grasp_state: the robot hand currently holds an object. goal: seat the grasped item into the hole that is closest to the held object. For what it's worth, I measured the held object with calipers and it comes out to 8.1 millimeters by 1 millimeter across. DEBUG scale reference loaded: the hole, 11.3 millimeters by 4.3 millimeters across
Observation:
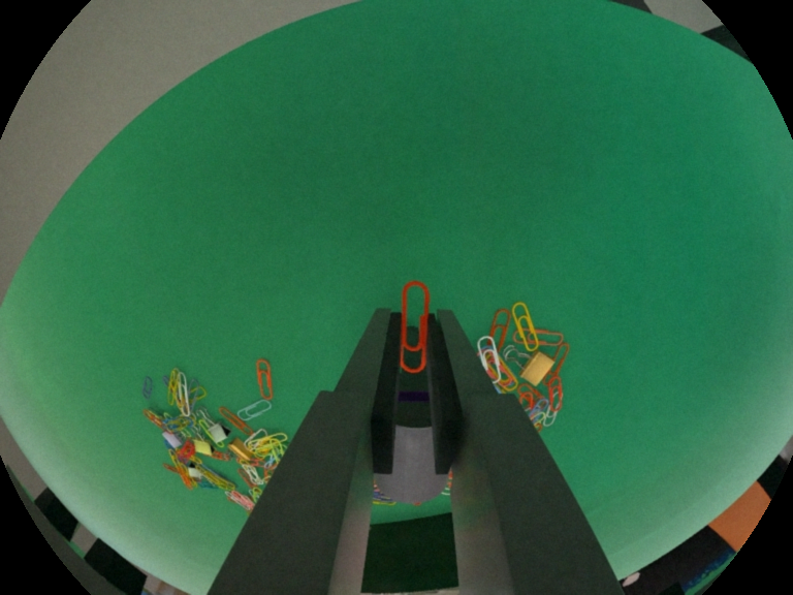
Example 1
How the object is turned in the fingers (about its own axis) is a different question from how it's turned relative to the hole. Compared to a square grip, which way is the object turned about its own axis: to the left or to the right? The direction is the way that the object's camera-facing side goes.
Left
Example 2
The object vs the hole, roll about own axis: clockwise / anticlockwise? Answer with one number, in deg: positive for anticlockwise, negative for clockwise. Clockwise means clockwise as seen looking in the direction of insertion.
-16
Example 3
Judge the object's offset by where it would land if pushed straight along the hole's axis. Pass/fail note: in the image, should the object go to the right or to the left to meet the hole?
To the right
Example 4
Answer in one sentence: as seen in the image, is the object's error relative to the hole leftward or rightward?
Its error is leftward.
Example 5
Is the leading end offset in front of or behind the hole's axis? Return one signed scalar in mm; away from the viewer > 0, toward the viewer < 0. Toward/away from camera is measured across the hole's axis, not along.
0.2
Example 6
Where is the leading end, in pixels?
[411, 372]
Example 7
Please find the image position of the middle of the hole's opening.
[415, 396]
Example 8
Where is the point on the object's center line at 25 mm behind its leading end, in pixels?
[414, 290]
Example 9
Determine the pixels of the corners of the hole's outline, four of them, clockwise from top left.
[397, 392], [433, 392], [434, 400], [397, 400]
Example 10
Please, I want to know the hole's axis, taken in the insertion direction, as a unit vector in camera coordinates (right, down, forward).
[-0.01, 0.95, 0.31]
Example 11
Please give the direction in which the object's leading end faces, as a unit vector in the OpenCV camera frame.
[0.00, 0.95, 0.31]
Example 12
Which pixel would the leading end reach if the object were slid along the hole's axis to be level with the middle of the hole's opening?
[410, 396]
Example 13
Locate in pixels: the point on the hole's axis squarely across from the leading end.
[417, 373]
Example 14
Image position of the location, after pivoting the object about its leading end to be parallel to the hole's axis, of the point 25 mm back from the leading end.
[414, 290]
